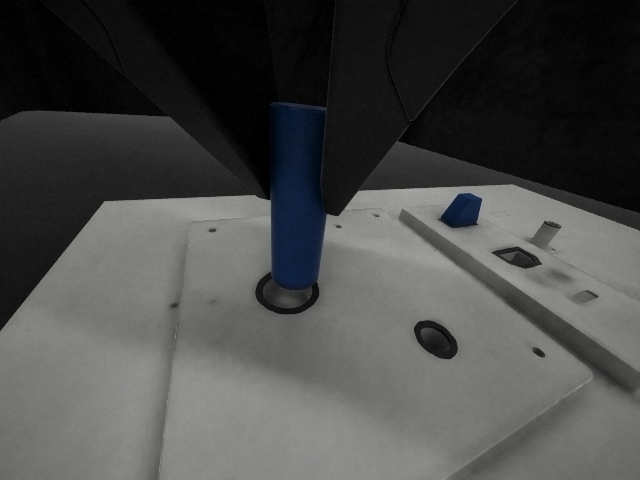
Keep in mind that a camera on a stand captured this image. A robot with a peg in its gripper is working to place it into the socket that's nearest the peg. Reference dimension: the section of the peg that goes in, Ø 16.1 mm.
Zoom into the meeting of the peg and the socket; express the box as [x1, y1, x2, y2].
[130, 60, 430, 360]
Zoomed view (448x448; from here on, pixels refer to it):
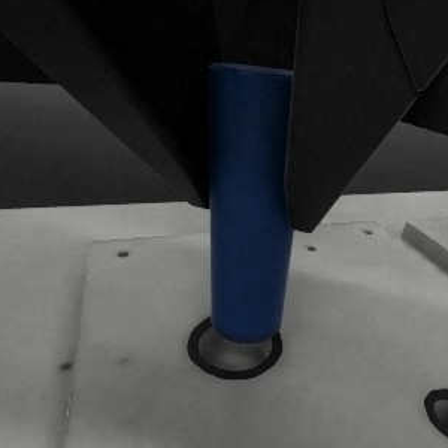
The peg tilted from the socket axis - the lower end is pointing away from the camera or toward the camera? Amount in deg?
Toward, 1°
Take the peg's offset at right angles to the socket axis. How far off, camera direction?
1.0 mm too far from the camera.
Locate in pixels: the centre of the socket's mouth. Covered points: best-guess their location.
x=236, y=341
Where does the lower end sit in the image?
x=246, y=320
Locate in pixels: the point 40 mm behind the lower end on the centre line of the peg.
x=258, y=137
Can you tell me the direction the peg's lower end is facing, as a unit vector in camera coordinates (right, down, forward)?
[-0.11, 0.84, 0.53]
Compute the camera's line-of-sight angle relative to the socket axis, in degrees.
45°
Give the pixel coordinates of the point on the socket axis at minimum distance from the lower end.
x=237, y=322
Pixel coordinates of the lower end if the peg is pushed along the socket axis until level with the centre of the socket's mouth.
x=245, y=339
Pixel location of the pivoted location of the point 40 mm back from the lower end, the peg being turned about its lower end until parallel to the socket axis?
x=260, y=138
